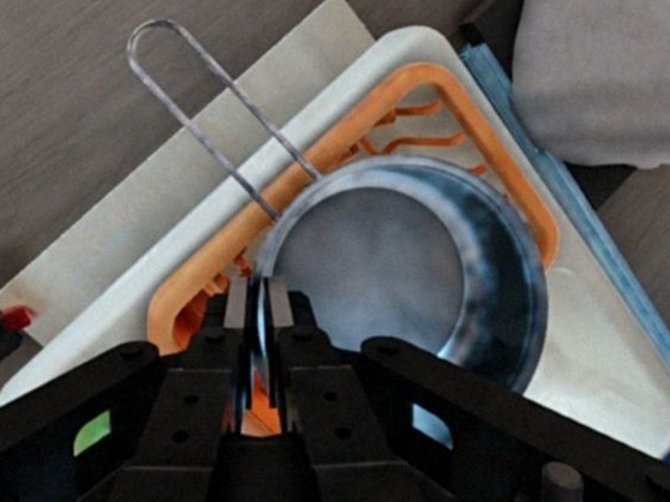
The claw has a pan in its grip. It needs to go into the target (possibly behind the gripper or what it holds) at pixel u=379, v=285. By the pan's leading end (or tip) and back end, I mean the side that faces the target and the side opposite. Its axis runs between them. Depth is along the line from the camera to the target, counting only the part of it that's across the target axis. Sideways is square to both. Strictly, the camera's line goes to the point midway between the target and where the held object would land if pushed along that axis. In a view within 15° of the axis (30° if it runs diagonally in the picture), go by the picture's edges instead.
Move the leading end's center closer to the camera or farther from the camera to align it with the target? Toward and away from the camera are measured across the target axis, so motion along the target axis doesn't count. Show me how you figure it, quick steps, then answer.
Leading end at (369, 286), target at (379, 285)
Gap along the axis ≈ 9.7 mm
Pushed straight in, it lands at (357, 277)
Its miss has a component of 22.7 px closer to the camera
Scale that way ≈ 2.19 px/mm
Offset = 22.7 / 2.19 = 10.4 mm
So: Farther
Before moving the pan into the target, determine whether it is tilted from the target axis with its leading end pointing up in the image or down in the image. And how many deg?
1 degree down
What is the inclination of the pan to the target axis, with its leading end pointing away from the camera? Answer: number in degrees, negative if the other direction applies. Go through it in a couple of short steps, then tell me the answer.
If it were straight, the pan would be seen about 35° from end-on
It's seen about 24° from end-on
Its back end leans 35 - 24 = 11° closer to the camera, so its leading end points farther from the camera
So: 11
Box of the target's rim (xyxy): [156, 68, 560, 492]
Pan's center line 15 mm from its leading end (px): (385, 297)
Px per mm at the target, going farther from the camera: 2.2
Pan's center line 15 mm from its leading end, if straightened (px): (390, 302)
